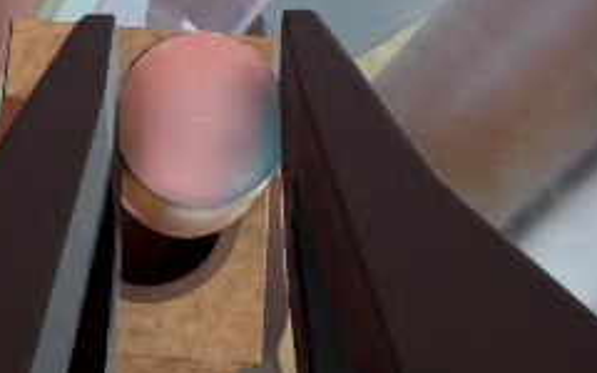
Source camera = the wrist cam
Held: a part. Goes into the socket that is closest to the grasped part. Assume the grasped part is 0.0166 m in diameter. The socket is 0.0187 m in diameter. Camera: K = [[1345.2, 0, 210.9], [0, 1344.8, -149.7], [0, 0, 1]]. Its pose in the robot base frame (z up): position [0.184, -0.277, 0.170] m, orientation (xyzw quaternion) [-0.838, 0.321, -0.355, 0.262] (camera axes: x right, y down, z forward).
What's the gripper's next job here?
Shift the part 3.8 mm left and 2.7 mm down in the image. Then push it straight in.
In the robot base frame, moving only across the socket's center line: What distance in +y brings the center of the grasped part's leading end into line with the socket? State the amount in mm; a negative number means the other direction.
+0.9
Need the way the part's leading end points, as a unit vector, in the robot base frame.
[0.52, 0.00, -0.85]
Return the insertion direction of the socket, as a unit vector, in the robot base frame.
[0.55, 0.00, -0.83]
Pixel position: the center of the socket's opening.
(148, 203)
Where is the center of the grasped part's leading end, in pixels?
(186, 158)
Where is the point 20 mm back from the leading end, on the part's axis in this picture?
(200, 121)
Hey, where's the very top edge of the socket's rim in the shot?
(149, 123)
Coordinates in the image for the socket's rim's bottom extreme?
(146, 286)
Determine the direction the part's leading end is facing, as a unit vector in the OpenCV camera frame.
[-0.08, 0.38, 0.92]
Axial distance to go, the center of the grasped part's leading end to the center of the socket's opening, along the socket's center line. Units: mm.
Can't tell exactly from nearly end-on: about 3 to 20 mm. A side view would help.
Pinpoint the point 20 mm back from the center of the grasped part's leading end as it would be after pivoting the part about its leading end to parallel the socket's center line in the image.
(194, 126)
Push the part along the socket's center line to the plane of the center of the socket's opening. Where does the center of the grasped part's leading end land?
(180, 180)
